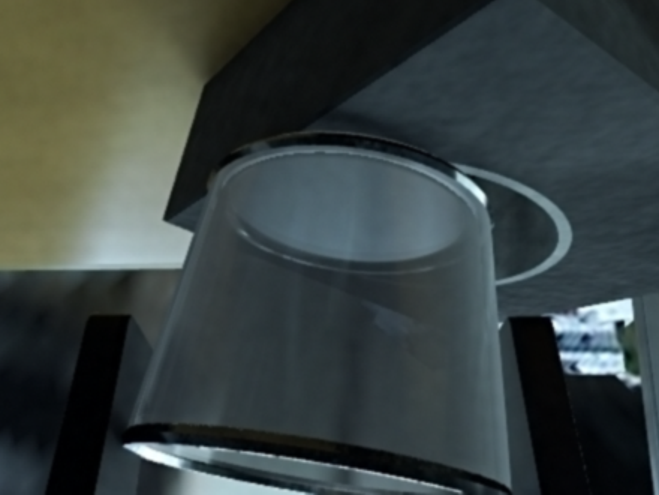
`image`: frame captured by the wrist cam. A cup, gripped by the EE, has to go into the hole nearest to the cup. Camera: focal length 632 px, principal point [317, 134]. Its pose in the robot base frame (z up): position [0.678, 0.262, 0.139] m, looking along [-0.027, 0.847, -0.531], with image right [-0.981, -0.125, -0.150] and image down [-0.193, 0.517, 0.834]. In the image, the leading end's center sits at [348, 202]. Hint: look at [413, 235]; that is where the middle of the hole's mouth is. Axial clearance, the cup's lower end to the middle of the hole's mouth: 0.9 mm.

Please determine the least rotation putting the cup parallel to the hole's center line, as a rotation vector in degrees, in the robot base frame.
[0, 0, 0]
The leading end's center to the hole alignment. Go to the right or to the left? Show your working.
Leading end at [348, 202], hole at [413, 235]
Gap along the axis ≈ 0.9 mm
Pushed straight in, it lands at [349, 198]
Its miss has a component of 67.2 px to the left
Scale that way ≈ 4.67 px/mm
Offset = 67.2 / 4.67 = 14.4 mm
Answer: right
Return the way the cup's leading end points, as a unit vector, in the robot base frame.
[0.01, 0.01, -1.00]
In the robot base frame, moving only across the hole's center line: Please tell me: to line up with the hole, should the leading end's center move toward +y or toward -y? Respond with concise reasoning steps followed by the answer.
Move to the right ≈ 14.4 mm, along [-0.99, -0.17, 0.00]
Move away from the viewer ≈ 14.4 mm, along [-0.17, 0.99, 0.00]
y: 14.4 × -0.17 + 14.4 × 0.99 = 11.8 mm
Answer: +y
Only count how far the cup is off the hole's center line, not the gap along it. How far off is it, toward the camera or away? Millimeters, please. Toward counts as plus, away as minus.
+14.4 mm
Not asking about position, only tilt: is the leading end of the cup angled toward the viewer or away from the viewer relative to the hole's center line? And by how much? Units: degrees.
0°
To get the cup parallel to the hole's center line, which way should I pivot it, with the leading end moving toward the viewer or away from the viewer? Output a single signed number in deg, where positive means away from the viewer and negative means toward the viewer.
0
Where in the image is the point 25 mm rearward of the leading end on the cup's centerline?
[333, 322]
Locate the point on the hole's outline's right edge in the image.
[553, 252]
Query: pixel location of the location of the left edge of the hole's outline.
[279, 218]
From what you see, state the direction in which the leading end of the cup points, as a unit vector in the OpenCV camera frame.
[0.14, -0.83, 0.54]
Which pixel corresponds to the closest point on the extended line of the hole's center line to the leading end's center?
[412, 238]
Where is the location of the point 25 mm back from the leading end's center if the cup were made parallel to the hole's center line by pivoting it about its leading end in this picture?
[332, 322]
